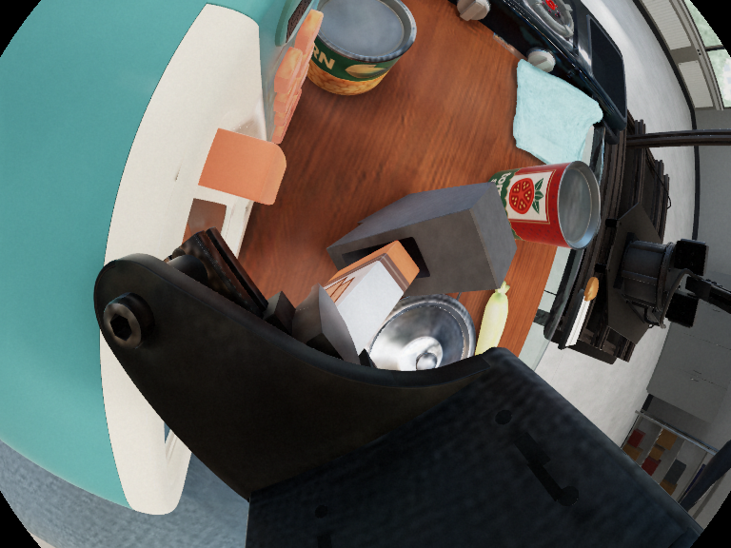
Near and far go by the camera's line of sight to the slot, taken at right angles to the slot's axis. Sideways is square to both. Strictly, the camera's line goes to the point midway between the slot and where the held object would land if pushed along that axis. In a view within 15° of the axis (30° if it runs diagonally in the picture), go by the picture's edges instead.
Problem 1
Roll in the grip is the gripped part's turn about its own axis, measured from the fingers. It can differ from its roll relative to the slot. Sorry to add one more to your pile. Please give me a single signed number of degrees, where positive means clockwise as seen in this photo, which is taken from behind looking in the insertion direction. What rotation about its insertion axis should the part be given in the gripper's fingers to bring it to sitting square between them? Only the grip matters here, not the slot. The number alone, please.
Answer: 9
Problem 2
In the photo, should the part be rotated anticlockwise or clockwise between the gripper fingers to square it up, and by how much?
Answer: It should be rotated 9° clockwise between the fingers.
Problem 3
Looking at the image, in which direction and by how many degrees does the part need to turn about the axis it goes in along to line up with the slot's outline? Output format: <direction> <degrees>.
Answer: clockwise 11
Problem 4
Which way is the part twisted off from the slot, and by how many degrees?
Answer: Counterclockwise, 11°
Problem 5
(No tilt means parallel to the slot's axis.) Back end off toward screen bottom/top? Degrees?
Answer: Toward screen bottom, 5°
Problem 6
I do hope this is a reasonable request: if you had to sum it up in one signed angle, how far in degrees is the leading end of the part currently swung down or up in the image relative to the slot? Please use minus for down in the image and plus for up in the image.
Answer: +5°
